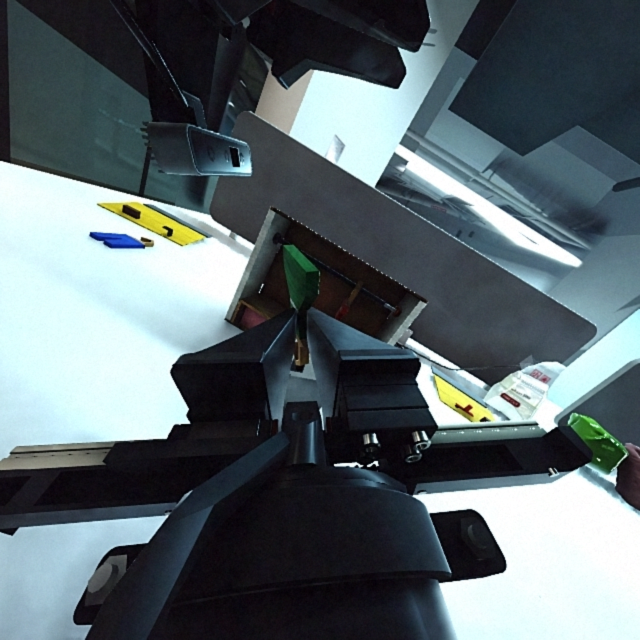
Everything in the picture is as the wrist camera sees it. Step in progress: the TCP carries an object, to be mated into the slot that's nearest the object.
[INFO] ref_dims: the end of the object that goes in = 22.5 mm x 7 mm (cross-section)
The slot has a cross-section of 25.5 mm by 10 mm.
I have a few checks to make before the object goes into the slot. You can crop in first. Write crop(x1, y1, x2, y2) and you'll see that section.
crop(230, 270, 400, 440)
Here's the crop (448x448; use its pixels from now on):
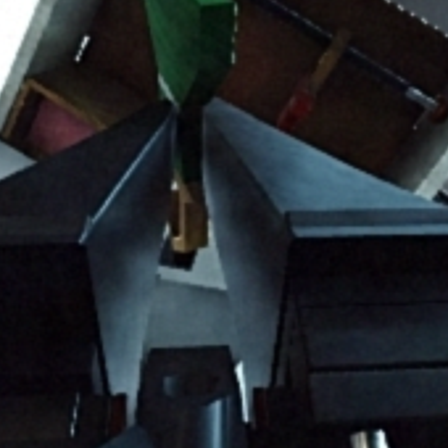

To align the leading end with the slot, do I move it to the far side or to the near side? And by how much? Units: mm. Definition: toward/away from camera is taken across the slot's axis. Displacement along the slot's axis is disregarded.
11 mm to the far side

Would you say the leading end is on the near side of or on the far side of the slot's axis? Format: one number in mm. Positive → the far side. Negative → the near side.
-11

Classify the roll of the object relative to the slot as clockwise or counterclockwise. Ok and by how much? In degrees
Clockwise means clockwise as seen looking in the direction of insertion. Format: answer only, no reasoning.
33 degrees counterclockwise

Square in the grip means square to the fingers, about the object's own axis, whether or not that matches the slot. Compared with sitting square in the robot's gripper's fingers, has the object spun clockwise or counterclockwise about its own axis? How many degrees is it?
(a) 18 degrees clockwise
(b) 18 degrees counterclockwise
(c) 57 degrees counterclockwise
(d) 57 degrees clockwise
b

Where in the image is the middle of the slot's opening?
(185, 234)

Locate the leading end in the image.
(184, 248)

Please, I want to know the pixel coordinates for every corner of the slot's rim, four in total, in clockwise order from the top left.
(180, 205), (209, 210), (190, 267), (158, 261)

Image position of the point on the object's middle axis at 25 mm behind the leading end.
(183, 184)

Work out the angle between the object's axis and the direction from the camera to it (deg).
42

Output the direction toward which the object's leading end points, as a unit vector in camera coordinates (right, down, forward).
[-0.05, 0.81, 0.58]

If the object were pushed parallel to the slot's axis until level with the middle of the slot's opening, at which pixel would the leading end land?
(184, 261)
